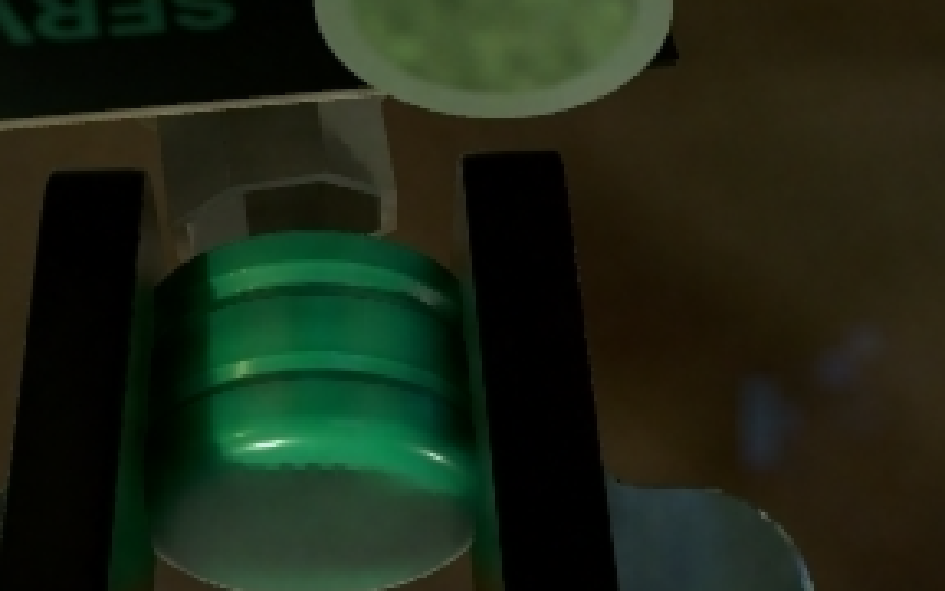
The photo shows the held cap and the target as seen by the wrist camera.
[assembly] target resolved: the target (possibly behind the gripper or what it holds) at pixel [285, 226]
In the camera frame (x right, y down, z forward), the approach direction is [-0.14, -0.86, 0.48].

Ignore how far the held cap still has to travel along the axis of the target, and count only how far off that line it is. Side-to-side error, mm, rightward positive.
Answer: 0.6 mm

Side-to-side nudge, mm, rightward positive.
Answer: -0.6 mm

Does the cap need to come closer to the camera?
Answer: No.

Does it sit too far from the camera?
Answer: No.
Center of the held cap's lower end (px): [308, 325]

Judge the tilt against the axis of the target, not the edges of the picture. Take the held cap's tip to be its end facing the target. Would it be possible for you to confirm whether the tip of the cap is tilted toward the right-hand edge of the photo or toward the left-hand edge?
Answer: It is tilted toward the right-hand edge.

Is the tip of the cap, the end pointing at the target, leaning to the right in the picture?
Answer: Yes
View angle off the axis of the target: 67 degrees
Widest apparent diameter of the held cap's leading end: 336 px
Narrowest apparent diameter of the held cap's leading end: 182 px

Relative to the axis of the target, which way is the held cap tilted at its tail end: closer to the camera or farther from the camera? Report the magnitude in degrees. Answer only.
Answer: Closer, 13 degrees

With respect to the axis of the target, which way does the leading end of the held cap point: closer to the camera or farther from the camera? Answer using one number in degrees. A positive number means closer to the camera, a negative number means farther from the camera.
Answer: -13
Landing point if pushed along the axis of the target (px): [286, 179]
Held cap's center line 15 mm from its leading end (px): [312, 508]
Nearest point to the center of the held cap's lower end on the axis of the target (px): [306, 365]
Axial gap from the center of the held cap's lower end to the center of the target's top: 12.3 mm
